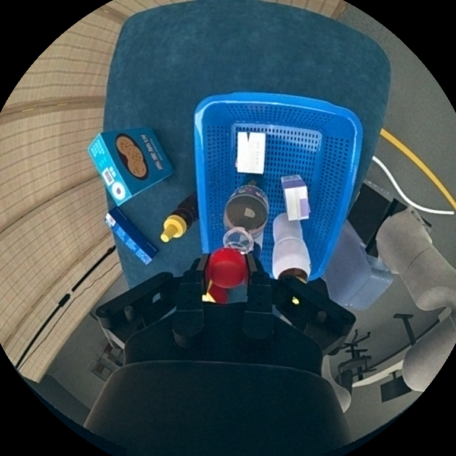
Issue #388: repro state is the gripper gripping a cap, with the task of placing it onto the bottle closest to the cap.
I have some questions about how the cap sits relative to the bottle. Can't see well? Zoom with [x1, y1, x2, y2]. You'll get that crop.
[190, 190, 290, 290]
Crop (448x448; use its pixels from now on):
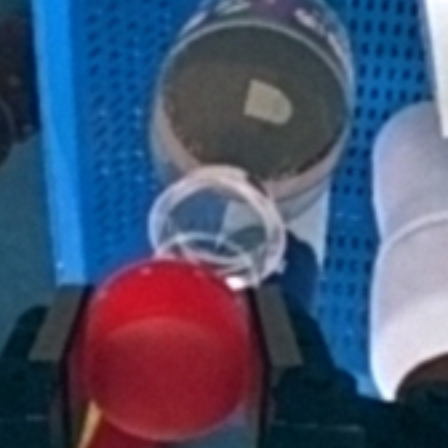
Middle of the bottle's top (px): [203, 278]
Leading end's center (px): [168, 328]
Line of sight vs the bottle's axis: 40°
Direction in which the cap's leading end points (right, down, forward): [0.01, -0.37, 0.93]
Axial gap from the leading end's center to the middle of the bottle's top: 26.1 mm
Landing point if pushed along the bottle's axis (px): [194, 248]
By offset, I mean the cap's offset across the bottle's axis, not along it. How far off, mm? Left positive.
4.0 mm
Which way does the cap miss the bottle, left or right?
left
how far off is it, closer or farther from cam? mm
closer, 7.1 mm
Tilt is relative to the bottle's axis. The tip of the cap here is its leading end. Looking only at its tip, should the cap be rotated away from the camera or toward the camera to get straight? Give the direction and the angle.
Toward the camera, 12°
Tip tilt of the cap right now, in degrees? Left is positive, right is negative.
+9°
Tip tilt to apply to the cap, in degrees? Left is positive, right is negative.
-9°
